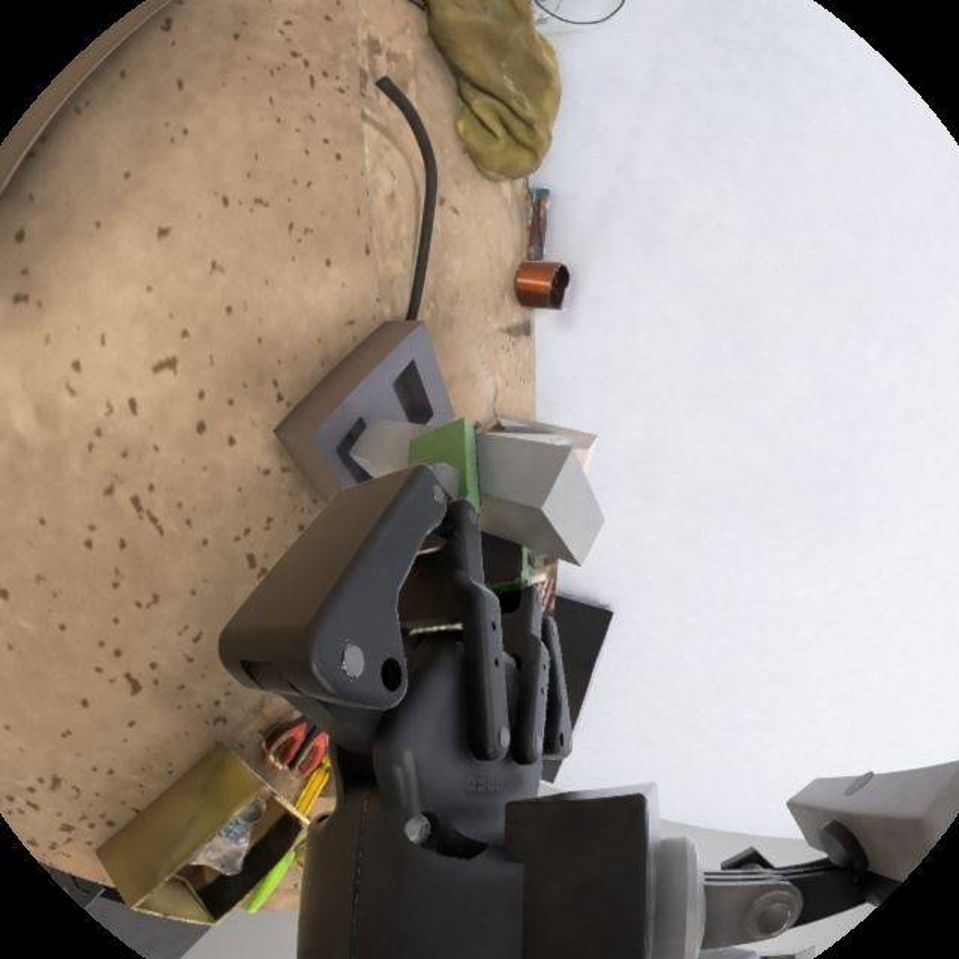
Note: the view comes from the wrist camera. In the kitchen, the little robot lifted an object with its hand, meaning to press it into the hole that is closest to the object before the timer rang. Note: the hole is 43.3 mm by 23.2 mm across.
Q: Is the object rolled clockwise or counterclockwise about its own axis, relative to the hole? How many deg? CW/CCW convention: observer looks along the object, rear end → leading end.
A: Counterclockwise, 8°

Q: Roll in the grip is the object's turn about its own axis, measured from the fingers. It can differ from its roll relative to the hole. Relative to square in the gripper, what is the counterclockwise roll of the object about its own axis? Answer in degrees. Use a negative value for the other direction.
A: 3

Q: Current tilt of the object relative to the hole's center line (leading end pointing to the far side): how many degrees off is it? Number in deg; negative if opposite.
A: 17

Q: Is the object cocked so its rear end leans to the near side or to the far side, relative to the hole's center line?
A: Near side

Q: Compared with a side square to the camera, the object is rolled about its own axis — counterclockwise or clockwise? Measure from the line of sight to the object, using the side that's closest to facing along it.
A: Clockwise

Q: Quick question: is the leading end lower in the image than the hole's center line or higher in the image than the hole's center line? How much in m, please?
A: Higher, 0.0024 m

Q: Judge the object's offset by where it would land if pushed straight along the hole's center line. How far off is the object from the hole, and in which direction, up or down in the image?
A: 2.4 mm up

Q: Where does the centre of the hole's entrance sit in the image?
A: (364, 461)

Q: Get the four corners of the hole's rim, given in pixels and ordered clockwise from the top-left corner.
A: (361, 415), (391, 472), (369, 503), (333, 447)

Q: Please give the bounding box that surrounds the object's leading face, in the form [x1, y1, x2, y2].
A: [346, 418, 419, 501]

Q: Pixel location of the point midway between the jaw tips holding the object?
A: (478, 473)

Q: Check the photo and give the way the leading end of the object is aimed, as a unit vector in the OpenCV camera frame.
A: [-0.72, -0.19, 0.67]

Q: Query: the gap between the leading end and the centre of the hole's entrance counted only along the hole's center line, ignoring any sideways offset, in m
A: 0.0111 m

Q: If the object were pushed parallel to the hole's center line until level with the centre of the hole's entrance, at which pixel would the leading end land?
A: (369, 457)
